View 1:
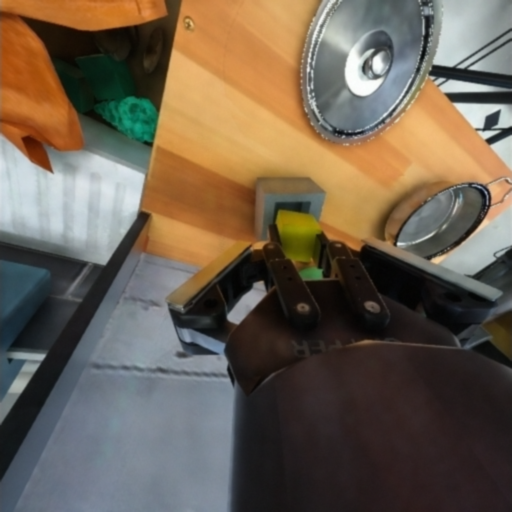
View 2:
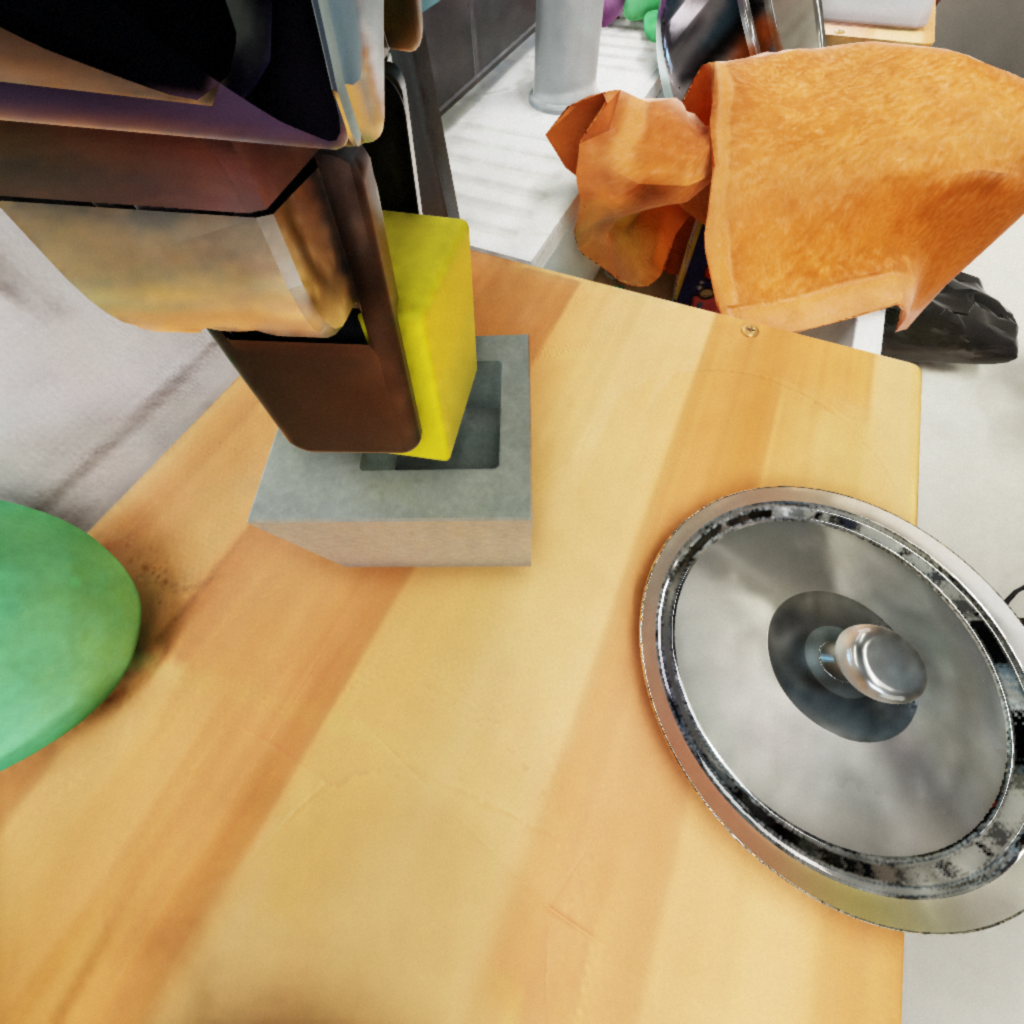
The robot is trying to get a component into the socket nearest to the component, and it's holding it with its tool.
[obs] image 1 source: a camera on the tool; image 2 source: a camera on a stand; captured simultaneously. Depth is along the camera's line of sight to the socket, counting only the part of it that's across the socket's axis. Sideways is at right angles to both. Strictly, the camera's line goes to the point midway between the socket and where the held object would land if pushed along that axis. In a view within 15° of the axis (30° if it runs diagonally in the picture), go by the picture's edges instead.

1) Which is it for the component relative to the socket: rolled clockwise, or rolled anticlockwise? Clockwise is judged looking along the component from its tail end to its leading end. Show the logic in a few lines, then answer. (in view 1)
Across its leading end, its midline runs from x=274, y=225 to x=307, y=230
Matched to the socket, that would run from x=274, y=227 to x=308, y=228
So it's rolled about 8° clockwise
Final answer: clockwise
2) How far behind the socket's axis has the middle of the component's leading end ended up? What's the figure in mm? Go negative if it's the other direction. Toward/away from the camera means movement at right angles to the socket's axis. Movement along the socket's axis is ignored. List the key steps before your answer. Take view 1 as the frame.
View 1: leading end at x=291, y=227, socket at x=290, y=218
View 2: leading end at x=400, y=403, socket at x=434, y=411
Let g be the gap along the axis, d the offset away from view 1's camera, and s the offset to the right in view 1
s ≈ -3.2 mm
In view 1 it looks 6.9 mm out along the axis: 0.54 g + 0.84 d + 0.01 s = 6.9
In view 2 it looks 4.0 mm out along the axis: 0.66 g - 0.14 d - 0.73 s = 4.0
Solving: g = 3.8 mm, d = 5.8 mm
Final answer: +5.8
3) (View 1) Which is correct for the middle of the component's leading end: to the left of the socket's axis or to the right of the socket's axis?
left
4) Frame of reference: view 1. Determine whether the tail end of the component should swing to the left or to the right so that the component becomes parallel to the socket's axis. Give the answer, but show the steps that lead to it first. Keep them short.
Leading end at x=291, y=227
20 mm back along its center line: x=295, y=238
If it were straight, that would be at x=298, y=240
The difference has a component of 1.8 px to the left
At about 1.31 px/mm, that's 1.8 / 1.31 = 1.4 mm
Its tail end leans asin(1.4 / 20) = 4° that way, so its leading end points to the right
Final answer: right
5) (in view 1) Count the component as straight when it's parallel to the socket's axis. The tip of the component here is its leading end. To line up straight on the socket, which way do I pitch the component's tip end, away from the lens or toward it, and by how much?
Toward the lens, 8°
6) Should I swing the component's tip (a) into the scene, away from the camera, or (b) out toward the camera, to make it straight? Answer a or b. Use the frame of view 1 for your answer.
b
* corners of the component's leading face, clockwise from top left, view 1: x=278, y=208, x=312, y=214, x=302, y=244, x=271, y=239
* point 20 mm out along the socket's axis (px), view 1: x=297, y=230
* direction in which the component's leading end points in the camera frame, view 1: [-0.01, -0.55, 0.84]
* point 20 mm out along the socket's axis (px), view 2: x=405, y=337
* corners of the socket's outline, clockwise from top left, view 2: x=380, y=364, x=501, y=360, x=499, y=468, x=358, y=470
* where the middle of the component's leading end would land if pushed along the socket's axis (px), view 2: x=406, y=414
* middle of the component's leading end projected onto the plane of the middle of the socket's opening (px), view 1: x=290, y=225
